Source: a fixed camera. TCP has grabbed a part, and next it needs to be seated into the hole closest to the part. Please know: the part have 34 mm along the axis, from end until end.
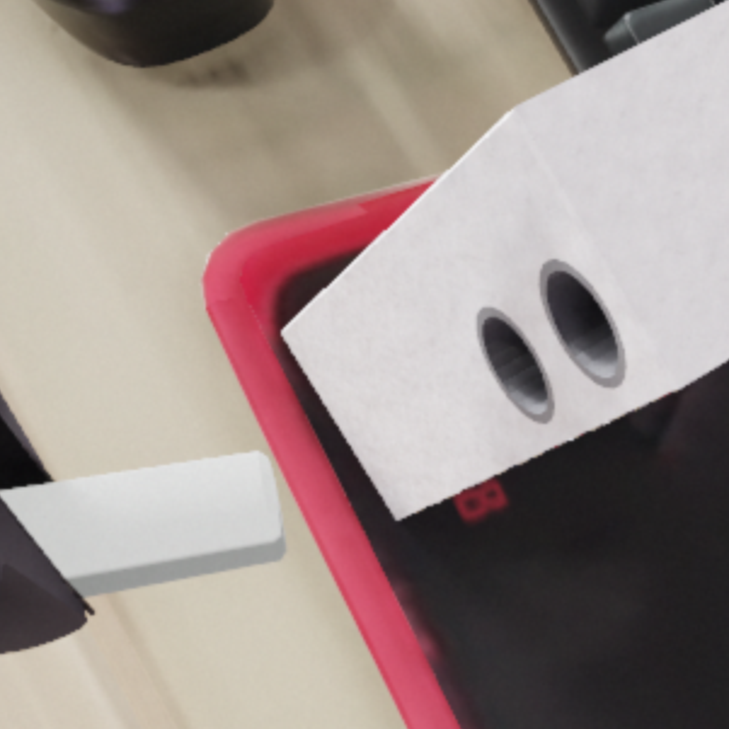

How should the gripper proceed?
Swing the part's tail end 20.4° down in the image and 8.9° towards the camera, pivoting on its leading end. Shift the part 0.7 mm up in the image. Then slide it straight in.
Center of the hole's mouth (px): (582,324)
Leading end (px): (283,503)
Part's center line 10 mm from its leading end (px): (165,523)
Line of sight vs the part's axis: 85.3°

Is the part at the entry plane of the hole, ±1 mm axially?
No
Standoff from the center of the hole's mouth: 32.9 mm
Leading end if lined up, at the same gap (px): (280,496)
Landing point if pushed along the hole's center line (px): (585,331)
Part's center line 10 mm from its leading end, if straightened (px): (182,561)
